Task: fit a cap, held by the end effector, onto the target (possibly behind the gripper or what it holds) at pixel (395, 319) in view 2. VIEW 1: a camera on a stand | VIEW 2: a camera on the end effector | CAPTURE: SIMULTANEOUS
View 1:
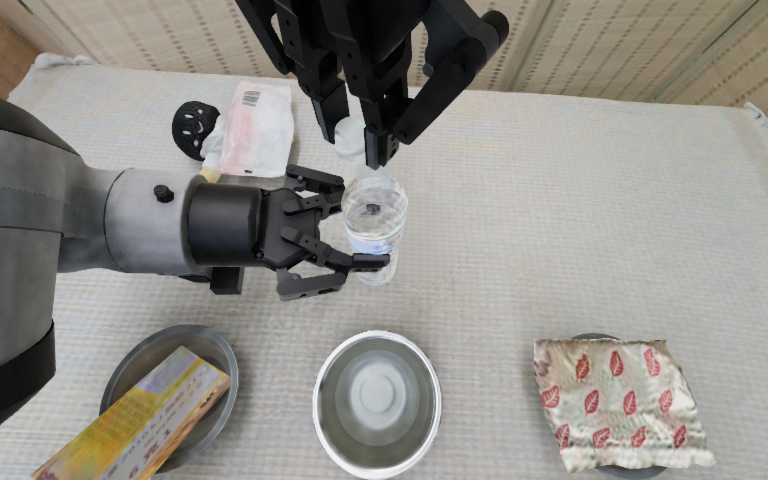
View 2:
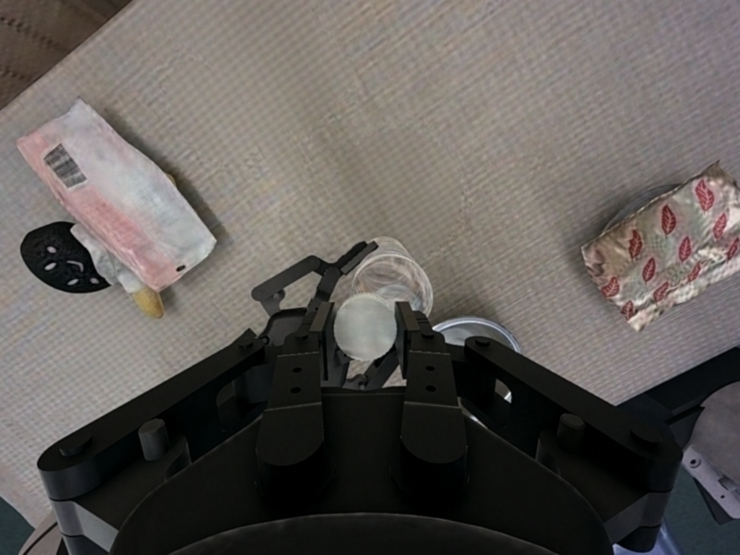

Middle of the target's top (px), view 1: (374, 171)
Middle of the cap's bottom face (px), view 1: (357, 149)
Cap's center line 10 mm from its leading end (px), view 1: (357, 137)
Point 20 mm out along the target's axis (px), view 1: (374, 152)
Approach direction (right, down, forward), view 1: [-0.03, 0.40, 0.92]
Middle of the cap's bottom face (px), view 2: (365, 322)
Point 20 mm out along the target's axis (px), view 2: (398, 333)
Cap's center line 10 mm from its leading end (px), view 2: (365, 327)
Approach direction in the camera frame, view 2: [0.01, -0.22, 0.98]
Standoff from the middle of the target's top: 10.2 mm
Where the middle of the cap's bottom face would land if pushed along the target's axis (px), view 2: (365, 315)
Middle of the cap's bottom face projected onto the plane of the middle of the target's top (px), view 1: (357, 158)
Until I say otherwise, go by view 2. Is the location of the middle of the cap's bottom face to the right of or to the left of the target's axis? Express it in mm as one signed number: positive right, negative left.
-16.2
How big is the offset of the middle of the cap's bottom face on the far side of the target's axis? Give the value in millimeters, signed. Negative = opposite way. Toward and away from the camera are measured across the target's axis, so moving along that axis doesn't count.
-3.4
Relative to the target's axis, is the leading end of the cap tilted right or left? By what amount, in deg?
1° left
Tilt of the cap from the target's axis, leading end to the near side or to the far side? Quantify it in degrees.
8° to the far side
